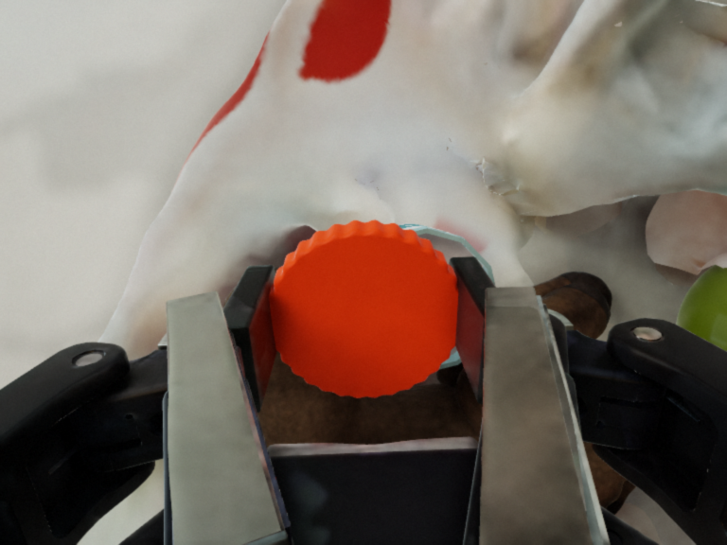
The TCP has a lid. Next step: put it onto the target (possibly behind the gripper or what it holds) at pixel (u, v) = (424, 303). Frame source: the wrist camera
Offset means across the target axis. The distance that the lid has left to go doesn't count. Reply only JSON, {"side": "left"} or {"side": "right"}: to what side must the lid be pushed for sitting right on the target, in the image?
{"side": "right"}
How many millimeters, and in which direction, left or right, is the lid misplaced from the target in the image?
17 mm, left
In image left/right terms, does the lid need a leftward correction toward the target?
No
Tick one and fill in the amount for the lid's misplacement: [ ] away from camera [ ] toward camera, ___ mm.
Toward camera, 8 mm
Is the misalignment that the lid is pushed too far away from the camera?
No
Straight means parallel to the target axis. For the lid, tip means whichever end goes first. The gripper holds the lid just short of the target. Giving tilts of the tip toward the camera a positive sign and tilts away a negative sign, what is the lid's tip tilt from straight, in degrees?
+15°
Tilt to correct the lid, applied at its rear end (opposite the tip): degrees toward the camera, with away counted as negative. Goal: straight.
15°
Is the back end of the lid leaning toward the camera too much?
No
